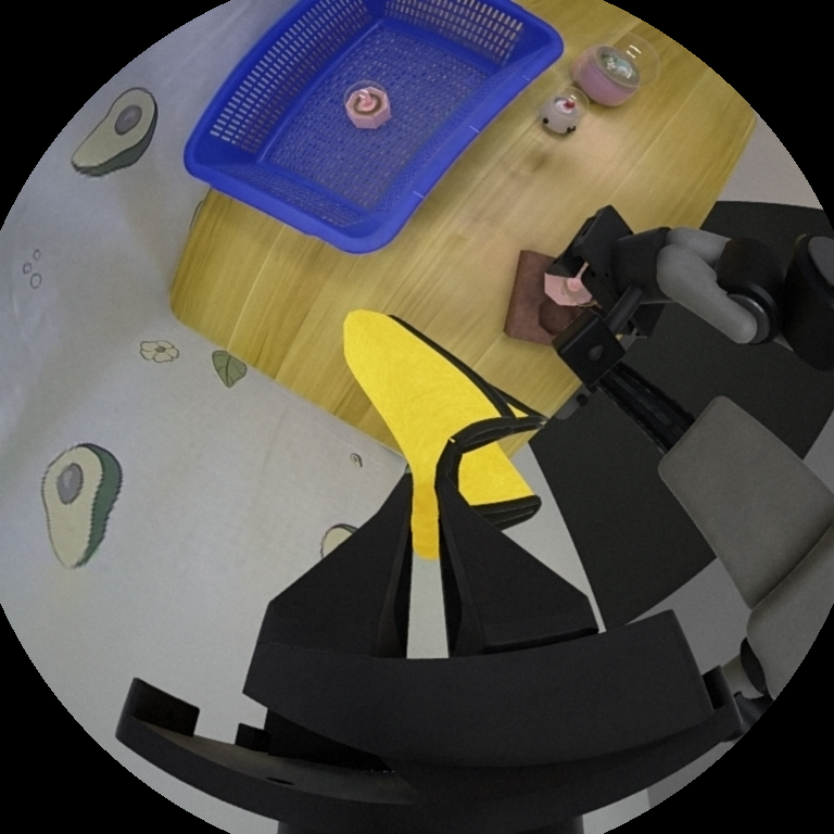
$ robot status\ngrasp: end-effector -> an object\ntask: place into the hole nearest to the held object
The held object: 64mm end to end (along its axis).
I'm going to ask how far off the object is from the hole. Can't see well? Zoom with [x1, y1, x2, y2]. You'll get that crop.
[520, 190, 690, 360]
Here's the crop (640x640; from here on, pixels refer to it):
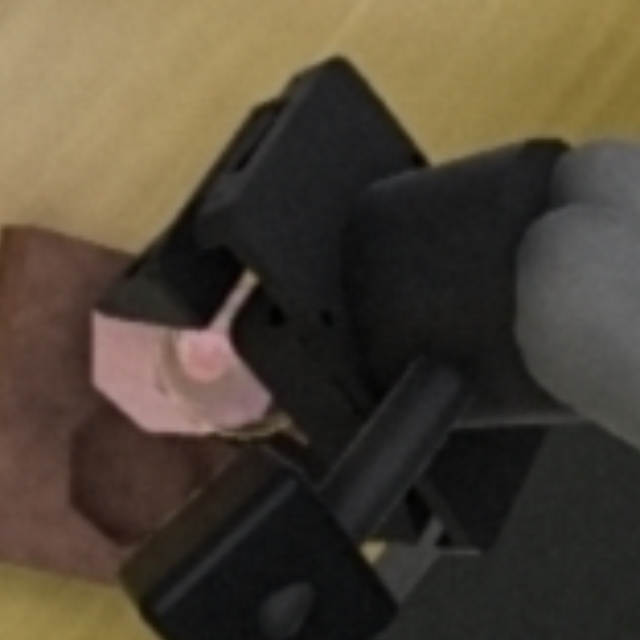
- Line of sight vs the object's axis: 27°
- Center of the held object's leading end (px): (160,349)
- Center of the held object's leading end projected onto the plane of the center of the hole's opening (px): (139,344)

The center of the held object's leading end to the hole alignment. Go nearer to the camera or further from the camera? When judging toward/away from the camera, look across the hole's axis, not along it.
Further
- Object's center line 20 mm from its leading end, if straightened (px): (189,357)
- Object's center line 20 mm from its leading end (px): (192,353)

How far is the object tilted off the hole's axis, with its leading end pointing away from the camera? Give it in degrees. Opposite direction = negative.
-1
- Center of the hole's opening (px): (141,468)
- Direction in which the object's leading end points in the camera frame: [-0.02, -0.43, 0.90]

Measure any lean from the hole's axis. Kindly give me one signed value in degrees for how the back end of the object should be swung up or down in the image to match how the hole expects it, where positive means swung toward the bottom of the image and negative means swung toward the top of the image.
+4°

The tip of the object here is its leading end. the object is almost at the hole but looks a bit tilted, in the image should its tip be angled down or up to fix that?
its tip should be angled up.
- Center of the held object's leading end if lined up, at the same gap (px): (161,479)
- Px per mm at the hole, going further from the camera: 2.9
